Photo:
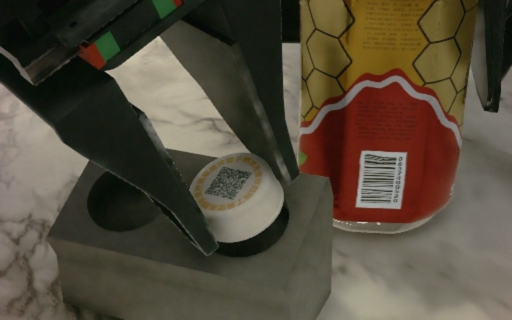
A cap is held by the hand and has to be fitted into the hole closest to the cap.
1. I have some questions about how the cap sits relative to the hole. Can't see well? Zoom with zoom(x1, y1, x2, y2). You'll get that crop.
zoom(140, 120, 330, 310)
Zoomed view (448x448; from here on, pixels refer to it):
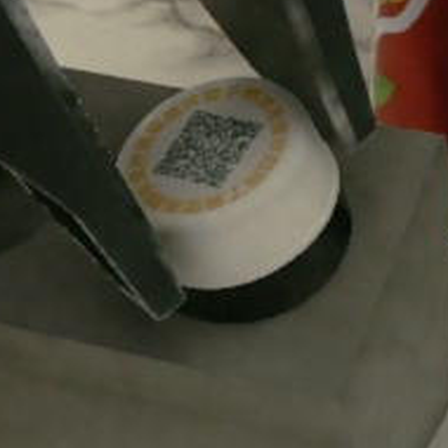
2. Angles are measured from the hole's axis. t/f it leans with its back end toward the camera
false
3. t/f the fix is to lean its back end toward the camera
true
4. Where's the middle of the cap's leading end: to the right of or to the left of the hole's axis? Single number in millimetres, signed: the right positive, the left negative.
0.4
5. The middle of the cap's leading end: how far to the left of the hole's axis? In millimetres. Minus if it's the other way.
-0.4
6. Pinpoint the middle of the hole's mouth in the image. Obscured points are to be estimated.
(245, 232)
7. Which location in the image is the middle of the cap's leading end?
(238, 206)
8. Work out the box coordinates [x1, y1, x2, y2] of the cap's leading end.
[139, 126, 340, 290]
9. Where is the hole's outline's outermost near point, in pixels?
(275, 316)
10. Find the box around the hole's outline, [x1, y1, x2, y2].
[141, 146, 350, 323]
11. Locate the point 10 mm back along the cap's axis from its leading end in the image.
(214, 160)
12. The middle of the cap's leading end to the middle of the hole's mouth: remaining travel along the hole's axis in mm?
6.1 mm
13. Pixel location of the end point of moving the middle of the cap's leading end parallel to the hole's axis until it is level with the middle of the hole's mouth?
(247, 230)
